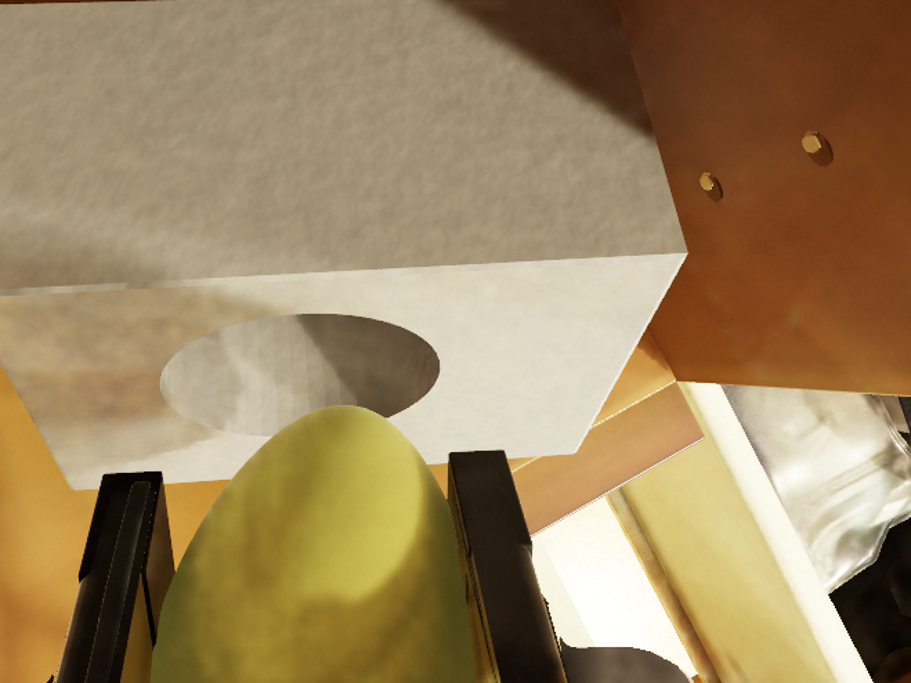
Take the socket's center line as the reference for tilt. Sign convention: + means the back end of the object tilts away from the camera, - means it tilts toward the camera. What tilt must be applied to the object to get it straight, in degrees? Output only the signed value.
+3.4

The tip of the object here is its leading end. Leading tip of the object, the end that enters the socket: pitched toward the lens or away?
Away

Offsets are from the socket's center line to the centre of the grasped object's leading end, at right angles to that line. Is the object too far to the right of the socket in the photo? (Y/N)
Y

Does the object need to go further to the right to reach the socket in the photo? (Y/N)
N

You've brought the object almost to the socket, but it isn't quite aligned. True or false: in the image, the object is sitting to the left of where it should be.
False

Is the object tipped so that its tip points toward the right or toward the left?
Its tip points toward the right.

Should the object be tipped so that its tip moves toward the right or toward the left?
Its tip should move toward the left.

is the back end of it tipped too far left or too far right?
left

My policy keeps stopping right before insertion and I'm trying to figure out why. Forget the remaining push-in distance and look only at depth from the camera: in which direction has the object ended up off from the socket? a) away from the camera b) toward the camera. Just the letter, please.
b

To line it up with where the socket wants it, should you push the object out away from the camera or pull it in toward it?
Push out
